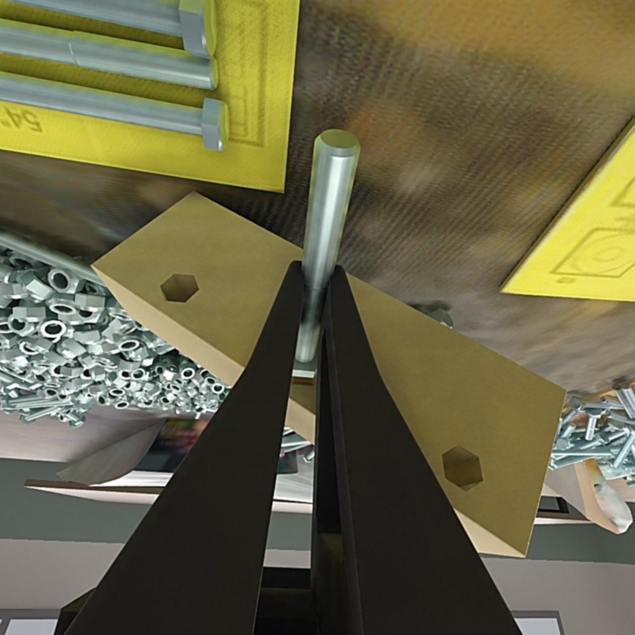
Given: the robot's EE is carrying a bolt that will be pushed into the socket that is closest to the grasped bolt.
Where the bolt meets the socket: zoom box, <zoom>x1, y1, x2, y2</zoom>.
<zoom>220, 260, 380, 420</zoom>
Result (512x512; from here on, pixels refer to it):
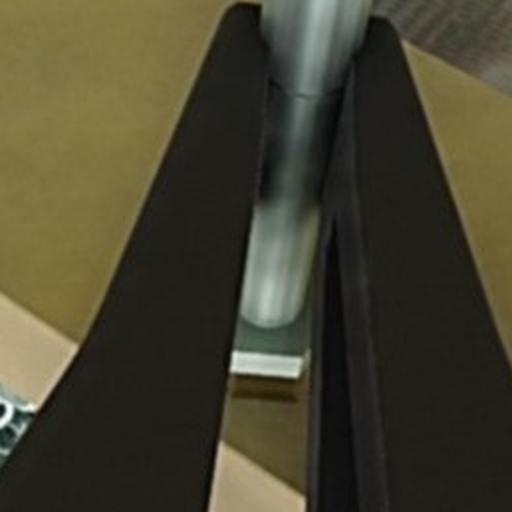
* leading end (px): (265, 321)
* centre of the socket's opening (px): (267, 341)
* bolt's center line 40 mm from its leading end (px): (305, 74)
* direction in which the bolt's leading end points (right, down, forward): [-0.11, 0.58, 0.81]
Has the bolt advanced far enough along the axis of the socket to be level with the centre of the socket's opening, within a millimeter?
no
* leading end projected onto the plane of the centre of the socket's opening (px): (263, 342)
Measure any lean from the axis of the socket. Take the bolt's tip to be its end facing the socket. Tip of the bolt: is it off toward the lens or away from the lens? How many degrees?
Toward the lens, 3.5°
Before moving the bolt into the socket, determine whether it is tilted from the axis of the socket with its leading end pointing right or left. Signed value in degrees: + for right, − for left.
-2.8
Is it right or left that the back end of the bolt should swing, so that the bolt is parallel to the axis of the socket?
left
